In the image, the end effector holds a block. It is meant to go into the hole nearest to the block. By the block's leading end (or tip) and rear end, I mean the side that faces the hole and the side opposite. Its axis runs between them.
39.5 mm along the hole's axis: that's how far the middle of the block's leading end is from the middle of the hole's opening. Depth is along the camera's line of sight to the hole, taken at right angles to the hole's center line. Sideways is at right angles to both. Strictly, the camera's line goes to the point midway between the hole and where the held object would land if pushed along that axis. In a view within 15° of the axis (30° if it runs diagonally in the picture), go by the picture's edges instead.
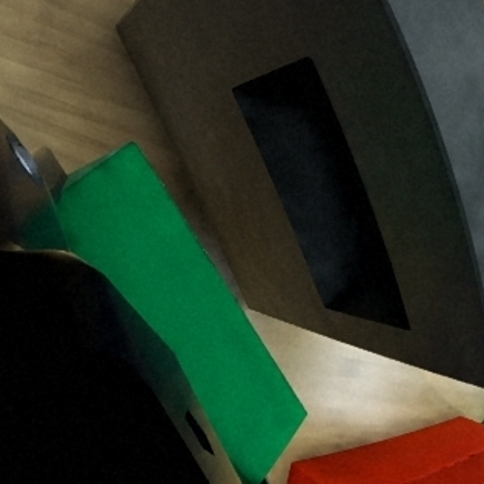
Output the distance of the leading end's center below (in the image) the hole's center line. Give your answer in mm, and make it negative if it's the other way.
0
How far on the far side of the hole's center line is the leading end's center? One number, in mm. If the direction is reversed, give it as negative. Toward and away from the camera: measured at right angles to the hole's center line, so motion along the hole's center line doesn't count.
-1
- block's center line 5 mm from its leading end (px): (163, 316)
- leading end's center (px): (179, 300)
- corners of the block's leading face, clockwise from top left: (54, 181), (135, 139), (309, 415), (207, 398)
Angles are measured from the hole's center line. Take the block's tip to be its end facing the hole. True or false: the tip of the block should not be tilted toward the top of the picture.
True
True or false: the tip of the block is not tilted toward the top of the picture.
False
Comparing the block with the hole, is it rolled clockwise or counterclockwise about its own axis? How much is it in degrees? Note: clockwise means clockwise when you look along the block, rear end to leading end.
counterclockwise, 1 deg
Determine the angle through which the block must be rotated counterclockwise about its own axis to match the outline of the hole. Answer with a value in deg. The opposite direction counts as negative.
-1
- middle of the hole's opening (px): (321, 204)
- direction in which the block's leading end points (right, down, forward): [0.63, -0.52, 0.58]
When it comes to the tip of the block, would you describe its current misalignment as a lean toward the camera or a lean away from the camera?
Away
